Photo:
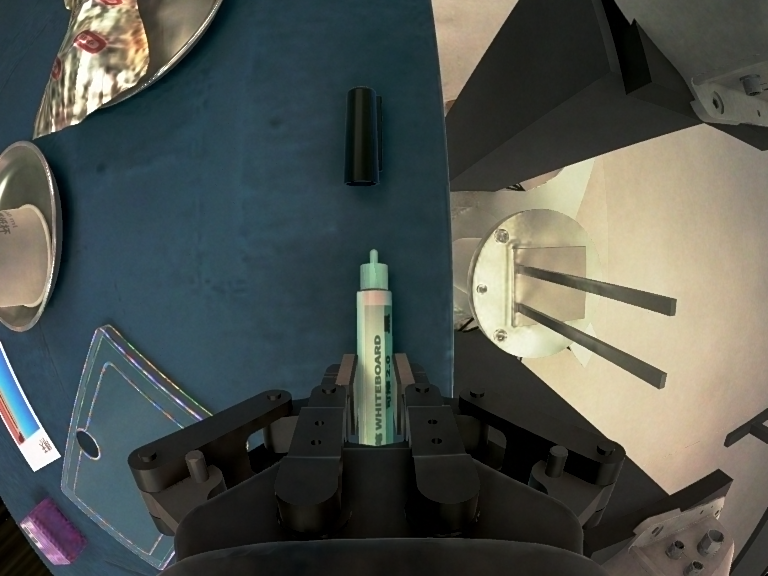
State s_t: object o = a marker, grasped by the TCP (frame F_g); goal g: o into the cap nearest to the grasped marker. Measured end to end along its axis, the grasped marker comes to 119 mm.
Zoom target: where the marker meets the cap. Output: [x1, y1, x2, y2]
[250, 120, 500, 370]
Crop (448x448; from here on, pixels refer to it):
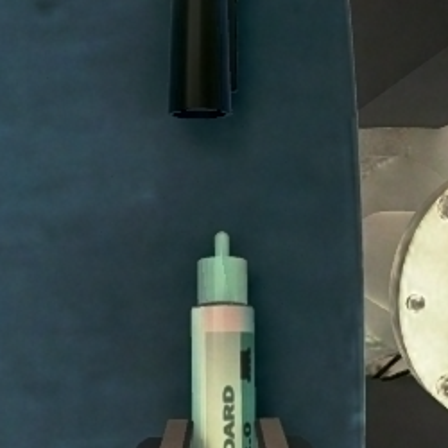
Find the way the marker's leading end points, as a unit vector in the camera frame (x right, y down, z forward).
[-0.01, -0.99, 0.12]
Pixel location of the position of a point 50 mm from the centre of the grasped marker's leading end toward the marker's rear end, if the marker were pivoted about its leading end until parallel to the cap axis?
(224, 415)
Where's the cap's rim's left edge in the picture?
(171, 115)
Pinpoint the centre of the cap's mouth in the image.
(199, 114)
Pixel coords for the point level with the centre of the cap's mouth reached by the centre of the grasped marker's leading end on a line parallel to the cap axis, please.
(220, 116)
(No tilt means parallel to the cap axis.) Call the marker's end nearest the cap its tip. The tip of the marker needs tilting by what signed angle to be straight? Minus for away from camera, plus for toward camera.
+15°
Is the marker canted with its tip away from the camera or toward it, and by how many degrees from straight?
Tip away from the camera, 15°
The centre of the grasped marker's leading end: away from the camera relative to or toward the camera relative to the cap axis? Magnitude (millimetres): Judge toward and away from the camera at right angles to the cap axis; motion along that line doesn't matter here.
Hard to tell from this view: probably between 2.0 mm away and 15.0 mm away. I'd look again from closer, or from another side.
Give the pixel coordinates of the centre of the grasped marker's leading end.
(221, 231)
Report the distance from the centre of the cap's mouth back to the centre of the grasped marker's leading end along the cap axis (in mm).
30.2 mm
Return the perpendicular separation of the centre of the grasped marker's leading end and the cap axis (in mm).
7.0 mm
